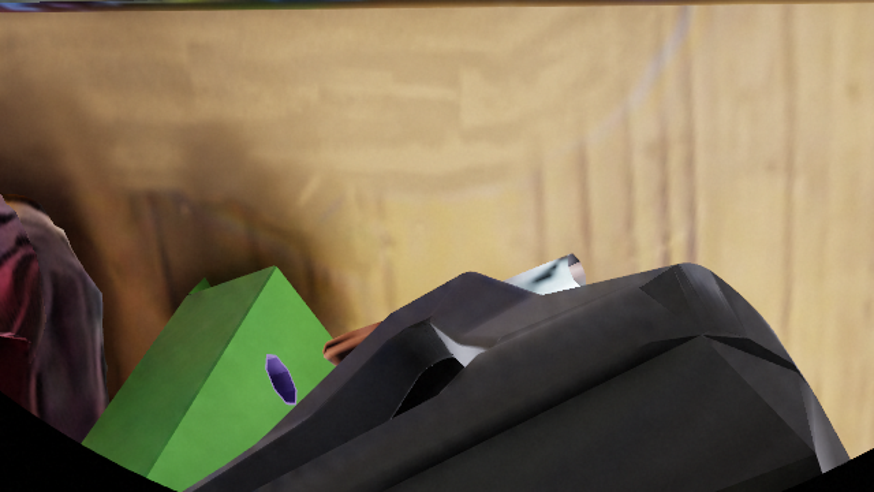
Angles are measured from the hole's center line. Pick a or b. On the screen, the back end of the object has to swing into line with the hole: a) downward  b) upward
a

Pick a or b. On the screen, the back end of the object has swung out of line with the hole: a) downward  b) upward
b

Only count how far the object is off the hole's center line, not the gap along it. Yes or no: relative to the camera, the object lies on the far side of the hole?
No

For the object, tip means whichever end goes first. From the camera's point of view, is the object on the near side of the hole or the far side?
The near side.
